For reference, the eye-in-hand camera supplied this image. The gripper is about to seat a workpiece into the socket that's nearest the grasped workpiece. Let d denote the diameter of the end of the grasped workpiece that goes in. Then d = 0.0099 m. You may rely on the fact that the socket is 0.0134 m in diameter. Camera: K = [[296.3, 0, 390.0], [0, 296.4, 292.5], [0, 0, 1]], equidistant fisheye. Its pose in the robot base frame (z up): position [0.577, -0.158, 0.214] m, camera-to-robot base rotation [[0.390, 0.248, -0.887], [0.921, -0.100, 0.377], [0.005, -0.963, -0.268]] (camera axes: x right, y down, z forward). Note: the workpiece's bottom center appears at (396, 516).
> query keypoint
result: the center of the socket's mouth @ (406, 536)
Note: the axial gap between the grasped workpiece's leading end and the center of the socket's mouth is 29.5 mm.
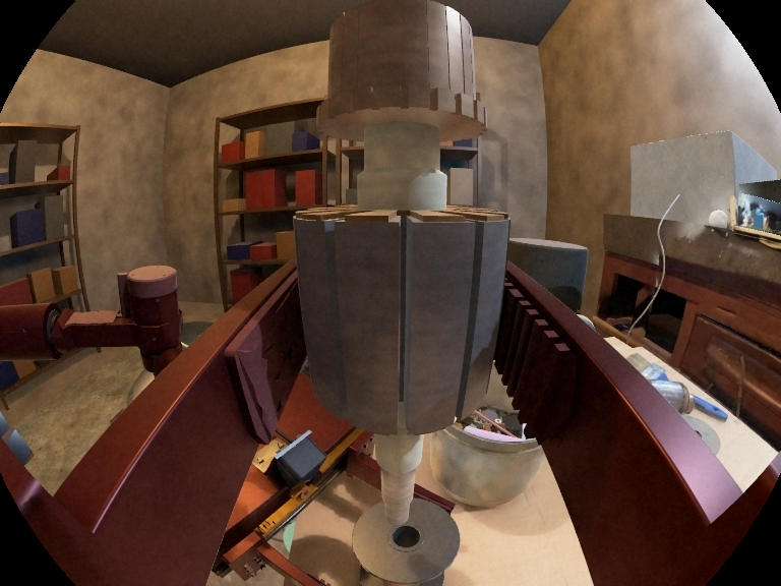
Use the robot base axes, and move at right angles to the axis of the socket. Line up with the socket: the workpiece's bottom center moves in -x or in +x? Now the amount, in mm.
-x, 2.2 mm
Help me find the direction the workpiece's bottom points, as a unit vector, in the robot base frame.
[-0.06, 0.03, -1.00]
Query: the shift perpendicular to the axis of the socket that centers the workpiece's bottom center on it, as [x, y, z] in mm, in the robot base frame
[-2.2, 6.7, 0.0]
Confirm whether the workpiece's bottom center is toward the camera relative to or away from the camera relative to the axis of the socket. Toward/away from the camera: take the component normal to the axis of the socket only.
Toward
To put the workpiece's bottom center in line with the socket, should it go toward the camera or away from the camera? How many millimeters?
Away, 5.1 mm
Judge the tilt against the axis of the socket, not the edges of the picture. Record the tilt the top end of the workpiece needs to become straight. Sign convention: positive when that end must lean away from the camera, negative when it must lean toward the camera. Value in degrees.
3.8°
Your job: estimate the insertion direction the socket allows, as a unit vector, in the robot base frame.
[0.00, 0.00, -1.00]
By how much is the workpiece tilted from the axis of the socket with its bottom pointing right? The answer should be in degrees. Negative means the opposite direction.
0.1
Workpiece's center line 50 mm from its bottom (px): (398, 446)
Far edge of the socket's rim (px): (406, 525)
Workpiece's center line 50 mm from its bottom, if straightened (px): (399, 439)
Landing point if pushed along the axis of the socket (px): (395, 544)
